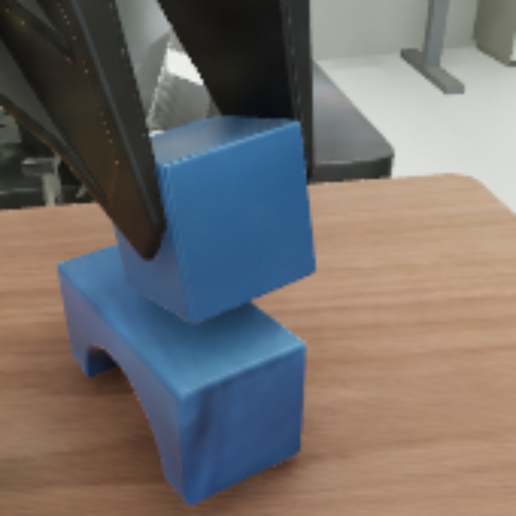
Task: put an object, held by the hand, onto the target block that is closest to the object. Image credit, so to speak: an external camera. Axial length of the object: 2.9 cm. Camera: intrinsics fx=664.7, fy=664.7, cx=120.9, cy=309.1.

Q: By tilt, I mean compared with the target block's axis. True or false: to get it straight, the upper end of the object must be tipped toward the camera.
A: True

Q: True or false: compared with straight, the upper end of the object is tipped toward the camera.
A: False

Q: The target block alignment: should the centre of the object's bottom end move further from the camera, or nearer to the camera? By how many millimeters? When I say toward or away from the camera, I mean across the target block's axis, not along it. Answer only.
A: Further, 5 mm

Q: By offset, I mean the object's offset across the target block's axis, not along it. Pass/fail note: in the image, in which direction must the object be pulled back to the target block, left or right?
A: Left

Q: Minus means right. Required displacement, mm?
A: 11 mm

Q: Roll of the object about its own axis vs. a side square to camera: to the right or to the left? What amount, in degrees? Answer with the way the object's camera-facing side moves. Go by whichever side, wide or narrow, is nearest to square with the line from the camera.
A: Right, 29°

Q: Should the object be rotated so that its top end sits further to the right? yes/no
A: yes

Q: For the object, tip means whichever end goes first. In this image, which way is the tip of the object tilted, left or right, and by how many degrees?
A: Right, 7 degrees
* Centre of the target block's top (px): (165, 296)
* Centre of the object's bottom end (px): (217, 280)
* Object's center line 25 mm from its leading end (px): (196, 159)
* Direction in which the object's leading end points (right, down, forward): [0.22, 0.89, 0.40]
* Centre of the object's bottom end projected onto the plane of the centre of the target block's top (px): (218, 306)
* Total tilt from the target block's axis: 11°
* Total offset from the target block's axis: 12 mm
